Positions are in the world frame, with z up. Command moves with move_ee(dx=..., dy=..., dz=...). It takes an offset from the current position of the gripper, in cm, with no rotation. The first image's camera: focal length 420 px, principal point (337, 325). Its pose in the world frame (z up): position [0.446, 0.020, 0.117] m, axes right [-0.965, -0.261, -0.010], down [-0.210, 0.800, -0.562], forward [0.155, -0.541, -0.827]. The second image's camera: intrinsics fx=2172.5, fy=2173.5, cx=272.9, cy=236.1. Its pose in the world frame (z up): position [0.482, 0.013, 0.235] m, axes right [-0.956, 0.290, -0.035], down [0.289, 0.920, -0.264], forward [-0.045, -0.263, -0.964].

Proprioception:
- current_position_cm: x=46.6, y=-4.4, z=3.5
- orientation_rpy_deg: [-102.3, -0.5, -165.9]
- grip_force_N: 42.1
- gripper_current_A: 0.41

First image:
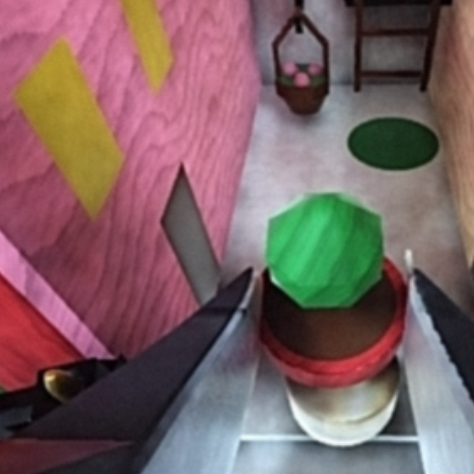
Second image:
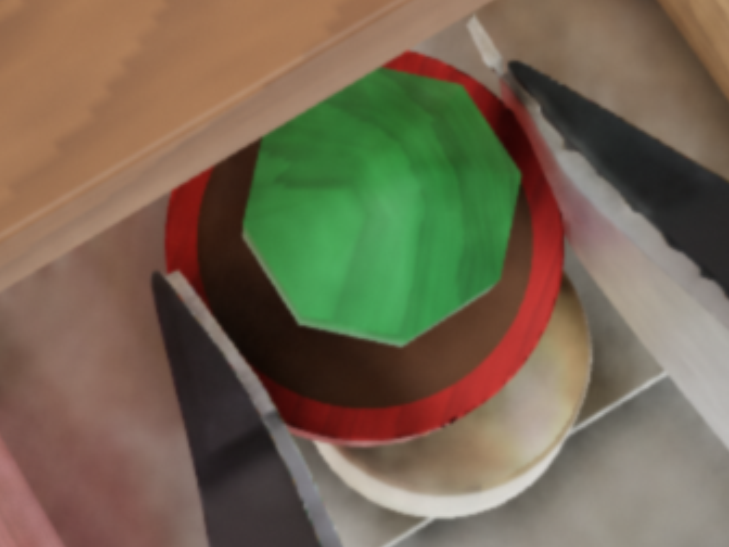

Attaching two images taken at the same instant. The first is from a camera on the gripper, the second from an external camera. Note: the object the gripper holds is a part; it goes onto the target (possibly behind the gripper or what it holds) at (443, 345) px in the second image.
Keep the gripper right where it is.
move_ee(dx=0.0, dy=0.0, dz=0.0)

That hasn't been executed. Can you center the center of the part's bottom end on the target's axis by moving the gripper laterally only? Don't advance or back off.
move_ee(dx=-0.6, dy=1.0, dz=0.0)

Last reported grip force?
42.1 N
